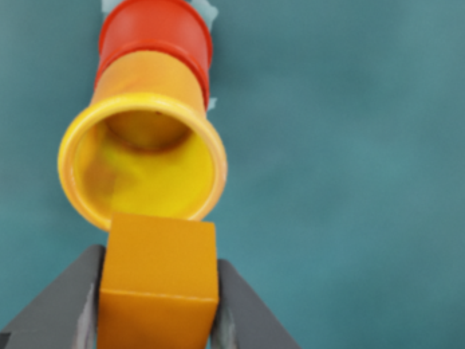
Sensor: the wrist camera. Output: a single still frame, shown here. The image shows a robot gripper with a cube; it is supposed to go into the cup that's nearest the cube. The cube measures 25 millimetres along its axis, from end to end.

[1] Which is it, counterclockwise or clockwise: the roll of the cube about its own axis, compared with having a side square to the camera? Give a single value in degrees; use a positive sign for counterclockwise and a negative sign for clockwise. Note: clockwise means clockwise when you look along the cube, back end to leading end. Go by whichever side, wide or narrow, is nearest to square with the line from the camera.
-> -3.9
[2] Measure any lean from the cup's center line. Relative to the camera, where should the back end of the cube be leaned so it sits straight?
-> Toward the camera
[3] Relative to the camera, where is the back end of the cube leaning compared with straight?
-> Away from the camera
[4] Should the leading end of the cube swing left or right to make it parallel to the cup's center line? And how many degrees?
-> Left, 0.9°
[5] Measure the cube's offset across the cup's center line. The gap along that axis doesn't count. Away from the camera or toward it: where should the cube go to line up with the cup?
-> Away from it
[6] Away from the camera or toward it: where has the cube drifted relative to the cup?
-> Toward it
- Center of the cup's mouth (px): [142, 176]
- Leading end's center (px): [158, 252]
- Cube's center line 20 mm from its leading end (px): [155, 315]
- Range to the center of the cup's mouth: 18.9 cm
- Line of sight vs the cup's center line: 32.3°
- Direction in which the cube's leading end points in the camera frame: [-0.02, -0.64, 0.77]
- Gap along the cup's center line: 55.7 mm
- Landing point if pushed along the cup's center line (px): [162, 145]
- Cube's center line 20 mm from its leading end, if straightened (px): [156, 310]
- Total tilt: 4.8°
